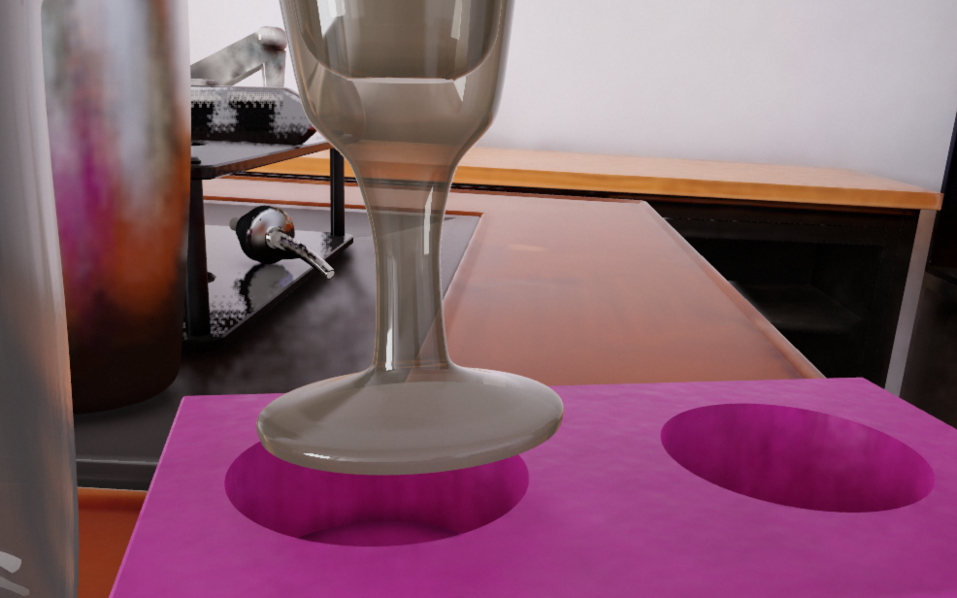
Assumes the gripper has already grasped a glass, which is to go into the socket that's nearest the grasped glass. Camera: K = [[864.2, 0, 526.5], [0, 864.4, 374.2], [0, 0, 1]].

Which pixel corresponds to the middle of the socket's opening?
[381, 470]

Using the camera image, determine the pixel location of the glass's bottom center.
[413, 420]

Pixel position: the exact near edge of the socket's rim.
[377, 546]

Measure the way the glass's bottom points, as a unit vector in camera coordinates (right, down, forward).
[0.02, 0.97, 0.26]

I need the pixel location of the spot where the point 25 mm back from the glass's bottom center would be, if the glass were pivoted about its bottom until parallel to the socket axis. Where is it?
[416, 242]

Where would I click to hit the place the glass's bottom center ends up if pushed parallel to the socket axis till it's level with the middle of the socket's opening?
[412, 477]

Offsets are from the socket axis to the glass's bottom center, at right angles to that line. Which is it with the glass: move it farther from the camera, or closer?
Move it farther from the camera, 2 mm.

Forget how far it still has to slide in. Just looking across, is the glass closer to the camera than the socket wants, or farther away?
closer

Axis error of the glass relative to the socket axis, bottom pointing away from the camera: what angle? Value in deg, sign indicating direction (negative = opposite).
-4.4
